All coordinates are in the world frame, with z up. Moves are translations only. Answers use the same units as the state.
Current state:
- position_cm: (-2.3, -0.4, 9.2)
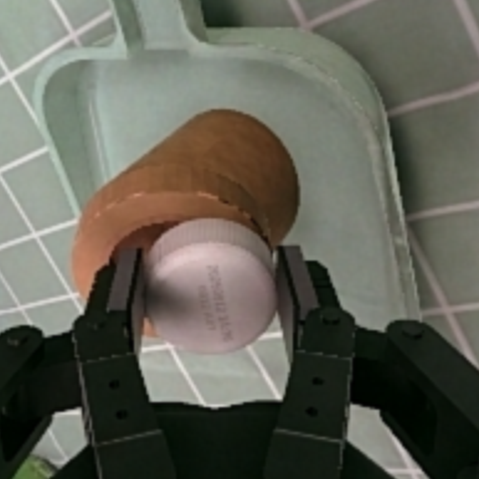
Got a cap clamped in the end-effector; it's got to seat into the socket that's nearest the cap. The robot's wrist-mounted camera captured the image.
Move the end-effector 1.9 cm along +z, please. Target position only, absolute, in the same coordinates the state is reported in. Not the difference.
(-2.3, -0.4, 11.1)
